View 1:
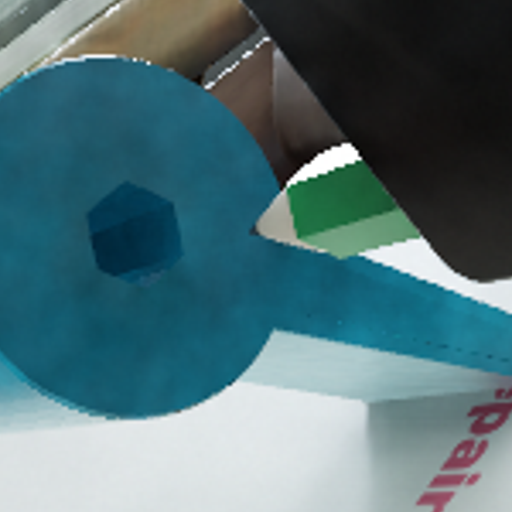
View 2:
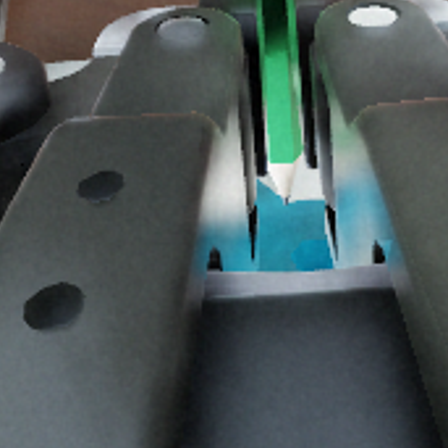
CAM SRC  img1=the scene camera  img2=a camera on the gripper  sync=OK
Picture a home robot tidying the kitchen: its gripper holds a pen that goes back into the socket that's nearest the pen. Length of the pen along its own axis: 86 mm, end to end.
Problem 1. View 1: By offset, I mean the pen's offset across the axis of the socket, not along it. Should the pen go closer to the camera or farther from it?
Closer

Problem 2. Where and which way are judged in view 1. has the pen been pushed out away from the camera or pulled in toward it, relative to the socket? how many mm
pushed out away from the camera, 6 mm

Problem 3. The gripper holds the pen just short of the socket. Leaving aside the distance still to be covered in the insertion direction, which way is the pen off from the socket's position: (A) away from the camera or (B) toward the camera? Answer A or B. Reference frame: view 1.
A

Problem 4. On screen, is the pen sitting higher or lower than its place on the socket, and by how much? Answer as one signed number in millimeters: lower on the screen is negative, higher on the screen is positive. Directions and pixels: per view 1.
-3 mm

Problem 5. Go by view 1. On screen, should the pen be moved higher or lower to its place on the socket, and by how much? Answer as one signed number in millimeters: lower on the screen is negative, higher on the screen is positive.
+3 mm

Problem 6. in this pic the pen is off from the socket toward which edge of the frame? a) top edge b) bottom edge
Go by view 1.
b
